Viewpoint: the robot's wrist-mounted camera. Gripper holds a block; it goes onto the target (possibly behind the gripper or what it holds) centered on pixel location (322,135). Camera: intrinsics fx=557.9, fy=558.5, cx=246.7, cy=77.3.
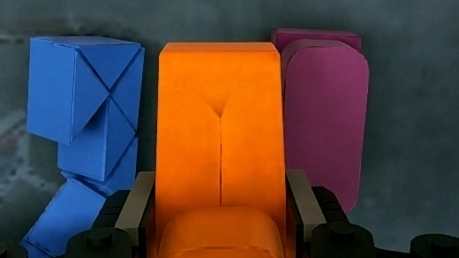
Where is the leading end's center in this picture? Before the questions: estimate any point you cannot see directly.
(221, 148)

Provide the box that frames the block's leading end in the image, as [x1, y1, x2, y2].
[165, 41, 273, 247]

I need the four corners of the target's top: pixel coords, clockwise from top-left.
(286, 44), (373, 48), (356, 219), (274, 217)

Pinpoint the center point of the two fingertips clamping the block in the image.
(221, 213)

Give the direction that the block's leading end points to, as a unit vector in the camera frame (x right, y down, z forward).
[-0.04, -0.19, 0.98]

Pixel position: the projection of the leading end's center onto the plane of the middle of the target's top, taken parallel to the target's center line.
(220, 129)

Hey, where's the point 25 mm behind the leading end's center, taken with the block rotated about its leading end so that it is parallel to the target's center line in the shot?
(222, 178)

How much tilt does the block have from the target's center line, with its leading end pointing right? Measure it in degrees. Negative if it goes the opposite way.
1

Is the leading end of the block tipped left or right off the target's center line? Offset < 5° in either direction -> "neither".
neither

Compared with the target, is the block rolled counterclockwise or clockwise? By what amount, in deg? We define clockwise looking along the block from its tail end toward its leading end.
3° counterclockwise

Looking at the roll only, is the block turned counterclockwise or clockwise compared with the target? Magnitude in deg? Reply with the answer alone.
3° counterclockwise

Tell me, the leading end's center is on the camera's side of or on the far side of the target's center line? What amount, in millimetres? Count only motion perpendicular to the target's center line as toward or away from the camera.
14 mm to the camera's side

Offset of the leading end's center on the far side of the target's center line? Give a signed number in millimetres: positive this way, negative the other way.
-14
